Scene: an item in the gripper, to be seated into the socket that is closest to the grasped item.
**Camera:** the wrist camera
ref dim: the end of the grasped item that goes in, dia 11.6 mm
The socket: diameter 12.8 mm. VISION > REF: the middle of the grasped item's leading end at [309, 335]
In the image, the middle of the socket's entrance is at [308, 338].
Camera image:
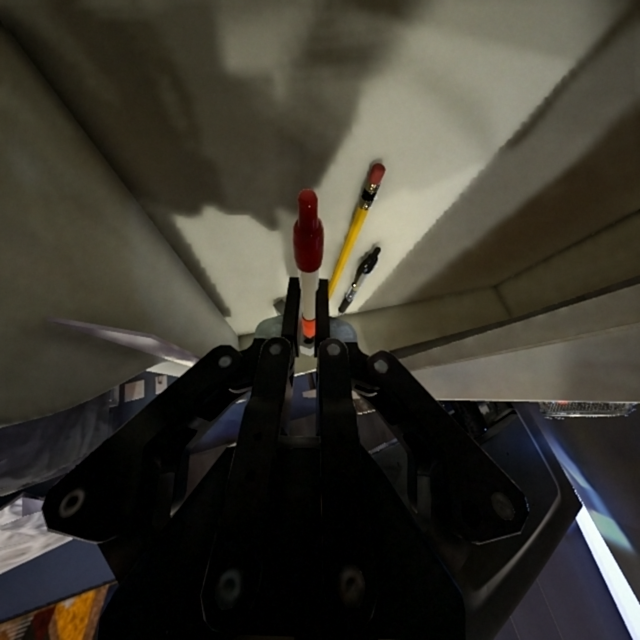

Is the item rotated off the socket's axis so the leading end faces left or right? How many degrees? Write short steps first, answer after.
Leading end at [309, 335]
50 mm back along its center line: [309, 317]
If it were straight, that would be at [309, 318]
The difference has a component of 0.1 px left
At about 1.38 px/mm, that's 0.1 / 1.38 = 0.1 mm
Its tail end leans asin(0.1 / 50) = 0° that way
Answer: 0°

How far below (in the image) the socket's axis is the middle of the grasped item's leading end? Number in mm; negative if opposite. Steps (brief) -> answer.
Leading end at [309, 335], socket at [308, 338]
Gap along the axis ≈ 10.2 mm
Pushed straight in, it lands at [309, 338]
Its miss has a component of 0.1 px down in the image
Scale that way ≈ 0.96 px/mm
Offset = 0.1 / 0.96 = 0.1 mm
Answer: 0.1

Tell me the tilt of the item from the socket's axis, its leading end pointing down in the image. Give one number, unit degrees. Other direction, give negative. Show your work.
Leading end at [309, 335]
50 mm back along its center line: [309, 317]
If it were straight, that would be at [309, 318]
The difference has a component of 1.0 px up in the image
At about 1.3 px/mm, that's 1.0 / 1.3 = 0.8 mm
Its tail end leans asin(0.8 / 50) = 1° that way, so its leading end points down in the image
Answer: 1
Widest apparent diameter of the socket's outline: 13 px
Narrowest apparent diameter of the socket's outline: 12 px
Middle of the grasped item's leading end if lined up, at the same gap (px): [308, 335]
